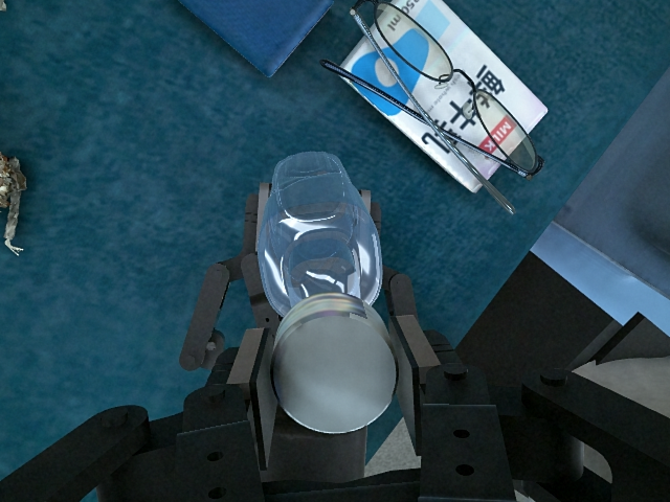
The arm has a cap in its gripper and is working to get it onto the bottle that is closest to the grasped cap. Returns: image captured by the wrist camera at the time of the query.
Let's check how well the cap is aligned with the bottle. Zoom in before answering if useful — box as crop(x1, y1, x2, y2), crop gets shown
crop(230, 190, 440, 400)
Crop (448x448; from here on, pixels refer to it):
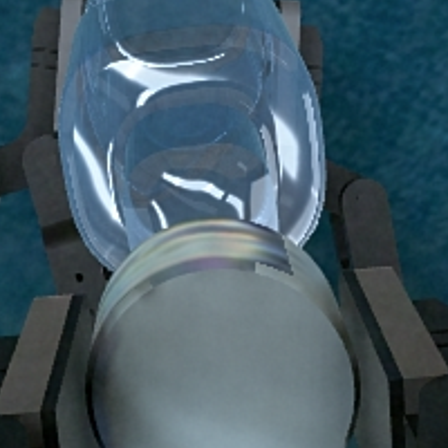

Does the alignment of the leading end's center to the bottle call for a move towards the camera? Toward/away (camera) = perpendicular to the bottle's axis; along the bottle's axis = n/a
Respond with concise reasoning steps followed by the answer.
Leading end at [218, 338], bottle at [201, 219]
Gap along the axis ≈ 36.5 mm
Pushed straight on, it lands at [204, 228]
Its miss has a component of 9.7 px away from the camera
Scale that way ≈ 5.55 px/mm
Offset = 9.7 / 5.55 = 1.7 mm
Answer: yes

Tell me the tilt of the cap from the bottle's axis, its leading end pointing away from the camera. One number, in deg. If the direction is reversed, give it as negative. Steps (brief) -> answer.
If it were straight, the cap would be seen about 29° from end-on
It's seen about 23° from end-on
Its tail end leans 29 - 23 = 6° towards the camera, so its leading end points away from the camera
Answer: 6

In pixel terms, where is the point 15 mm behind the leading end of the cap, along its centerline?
[223, 386]

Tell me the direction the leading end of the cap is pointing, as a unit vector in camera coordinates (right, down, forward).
[-0.04, -0.22, 0.97]

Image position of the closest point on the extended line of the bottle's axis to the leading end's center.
[215, 327]
